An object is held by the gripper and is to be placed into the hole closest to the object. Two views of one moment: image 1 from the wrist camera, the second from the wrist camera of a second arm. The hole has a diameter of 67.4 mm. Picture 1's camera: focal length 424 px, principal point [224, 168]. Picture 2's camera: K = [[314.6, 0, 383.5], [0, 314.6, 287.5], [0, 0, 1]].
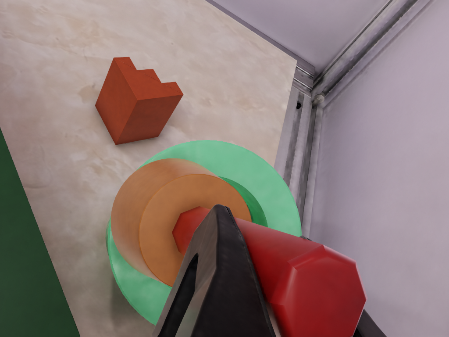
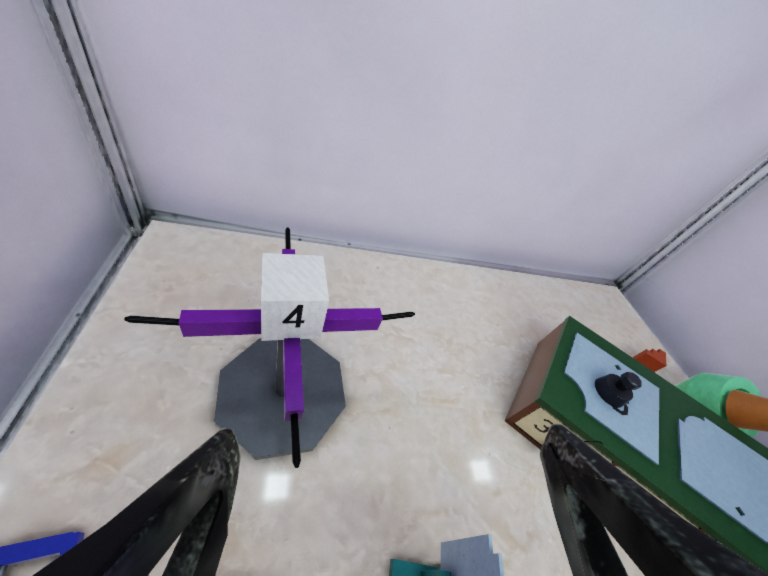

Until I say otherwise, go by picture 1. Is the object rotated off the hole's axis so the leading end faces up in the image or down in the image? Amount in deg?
up, 4°
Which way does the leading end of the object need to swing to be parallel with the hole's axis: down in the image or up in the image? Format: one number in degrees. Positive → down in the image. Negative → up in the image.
4
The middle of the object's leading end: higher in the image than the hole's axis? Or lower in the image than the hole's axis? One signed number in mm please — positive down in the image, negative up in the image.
-10.2
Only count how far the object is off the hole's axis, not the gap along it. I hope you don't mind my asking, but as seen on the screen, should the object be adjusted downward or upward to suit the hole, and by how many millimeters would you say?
Downward, 10.2 mm
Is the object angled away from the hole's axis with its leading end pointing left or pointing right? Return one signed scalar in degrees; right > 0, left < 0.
-7
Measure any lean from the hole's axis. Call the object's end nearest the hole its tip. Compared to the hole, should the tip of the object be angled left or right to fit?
Right.
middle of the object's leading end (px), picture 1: [173, 218]
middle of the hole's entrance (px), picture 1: [209, 237]
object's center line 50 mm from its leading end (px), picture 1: [196, 231]
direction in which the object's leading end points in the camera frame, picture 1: [-0.31, 0.01, 0.95]
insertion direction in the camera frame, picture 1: [-0.19, 0.08, 0.98]
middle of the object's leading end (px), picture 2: [736, 408]
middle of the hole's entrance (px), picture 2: [742, 408]
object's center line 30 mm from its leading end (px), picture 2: [761, 413]
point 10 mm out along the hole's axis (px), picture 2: [750, 409]
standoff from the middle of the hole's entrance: 4.6 mm
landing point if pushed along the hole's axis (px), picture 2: [732, 408]
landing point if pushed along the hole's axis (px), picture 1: [172, 218]
